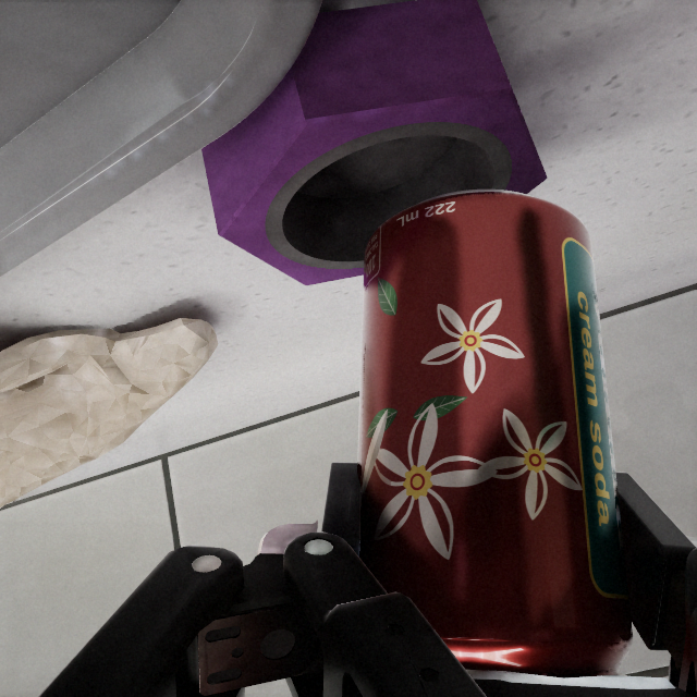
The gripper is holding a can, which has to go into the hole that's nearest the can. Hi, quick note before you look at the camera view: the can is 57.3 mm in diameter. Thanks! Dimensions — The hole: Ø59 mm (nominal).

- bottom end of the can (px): (474, 238)
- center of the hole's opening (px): (389, 207)
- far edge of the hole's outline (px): (407, 250)
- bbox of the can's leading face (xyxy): [382, 185, 570, 280]
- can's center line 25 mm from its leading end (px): (476, 326)
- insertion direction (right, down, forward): [-0.23, -0.92, 0.32]
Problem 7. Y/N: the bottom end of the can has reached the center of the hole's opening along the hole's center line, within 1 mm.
no
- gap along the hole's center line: 16 mm
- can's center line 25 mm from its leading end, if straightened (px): (503, 325)
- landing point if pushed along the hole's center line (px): (456, 187)
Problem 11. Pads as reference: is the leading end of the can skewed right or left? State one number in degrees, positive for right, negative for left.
0
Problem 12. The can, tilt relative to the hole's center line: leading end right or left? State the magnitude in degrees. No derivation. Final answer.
15° right
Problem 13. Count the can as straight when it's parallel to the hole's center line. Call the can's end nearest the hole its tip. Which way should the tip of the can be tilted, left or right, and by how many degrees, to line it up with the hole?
Left, 15 degrees
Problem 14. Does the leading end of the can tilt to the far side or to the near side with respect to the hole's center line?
far side
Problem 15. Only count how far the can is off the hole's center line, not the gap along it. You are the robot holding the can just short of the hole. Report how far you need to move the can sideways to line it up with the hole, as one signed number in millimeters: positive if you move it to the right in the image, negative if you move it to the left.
-19 mm
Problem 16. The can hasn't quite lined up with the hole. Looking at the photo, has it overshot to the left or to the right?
It has overshot to the right.
